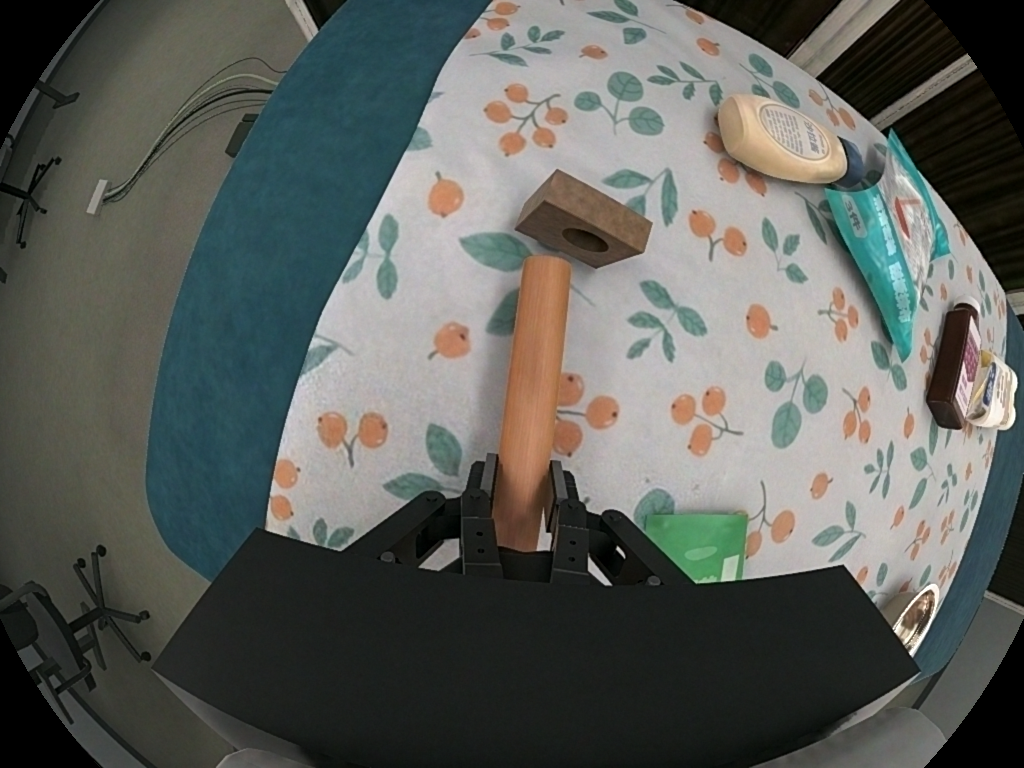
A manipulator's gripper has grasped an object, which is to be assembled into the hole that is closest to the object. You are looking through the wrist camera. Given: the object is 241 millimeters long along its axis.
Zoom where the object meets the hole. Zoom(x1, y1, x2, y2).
zoom(390, 170, 700, 480)
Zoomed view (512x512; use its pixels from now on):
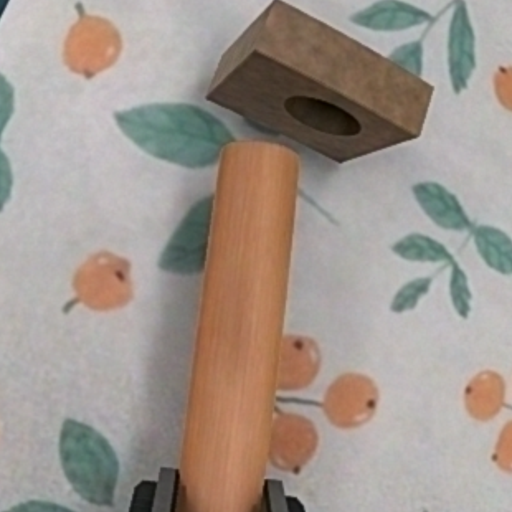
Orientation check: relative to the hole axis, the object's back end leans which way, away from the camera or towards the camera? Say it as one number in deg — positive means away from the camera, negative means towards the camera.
-1.9
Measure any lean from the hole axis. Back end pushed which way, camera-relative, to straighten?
Away from the camera.
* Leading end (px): [260, 153]
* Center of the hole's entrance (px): [322, 116]
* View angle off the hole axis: 67.3°
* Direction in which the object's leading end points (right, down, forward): [0.12, -0.99, 0.02]
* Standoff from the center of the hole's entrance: 19 mm
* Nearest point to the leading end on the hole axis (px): [304, 166]
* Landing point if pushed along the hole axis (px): [278, 104]
